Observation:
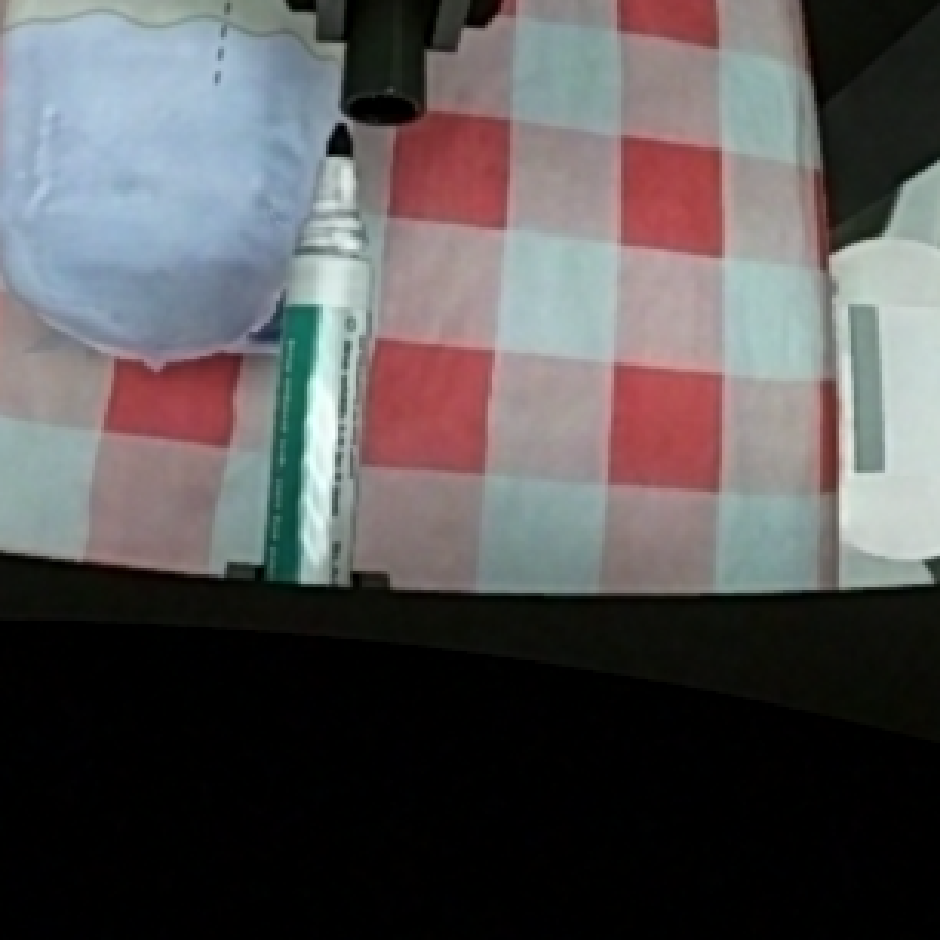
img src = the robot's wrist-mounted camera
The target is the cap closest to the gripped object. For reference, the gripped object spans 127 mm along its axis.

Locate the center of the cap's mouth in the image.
[382, 110]

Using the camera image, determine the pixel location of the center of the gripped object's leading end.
[341, 122]

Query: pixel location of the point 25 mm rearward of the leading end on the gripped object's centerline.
[332, 254]

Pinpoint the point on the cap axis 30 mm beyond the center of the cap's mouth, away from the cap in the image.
[375, 266]

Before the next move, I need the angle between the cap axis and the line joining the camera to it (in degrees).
66

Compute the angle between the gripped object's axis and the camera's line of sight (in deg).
72

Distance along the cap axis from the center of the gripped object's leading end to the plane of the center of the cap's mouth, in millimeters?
2.1 mm

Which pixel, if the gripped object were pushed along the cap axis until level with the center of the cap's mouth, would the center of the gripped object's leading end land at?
[342, 112]

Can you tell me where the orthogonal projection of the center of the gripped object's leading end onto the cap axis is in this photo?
[382, 120]

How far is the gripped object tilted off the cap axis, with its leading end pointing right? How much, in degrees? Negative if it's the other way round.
1

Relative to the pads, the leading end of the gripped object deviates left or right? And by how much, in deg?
0 deg

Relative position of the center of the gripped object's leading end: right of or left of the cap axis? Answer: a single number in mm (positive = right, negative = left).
-7.5

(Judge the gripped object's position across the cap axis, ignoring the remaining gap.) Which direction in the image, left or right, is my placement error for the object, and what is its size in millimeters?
Left, 7.5 mm

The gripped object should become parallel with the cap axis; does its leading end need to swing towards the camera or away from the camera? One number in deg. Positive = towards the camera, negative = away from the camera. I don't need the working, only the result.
-5

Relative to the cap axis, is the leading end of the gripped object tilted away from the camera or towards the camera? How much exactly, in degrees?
5 deg towards
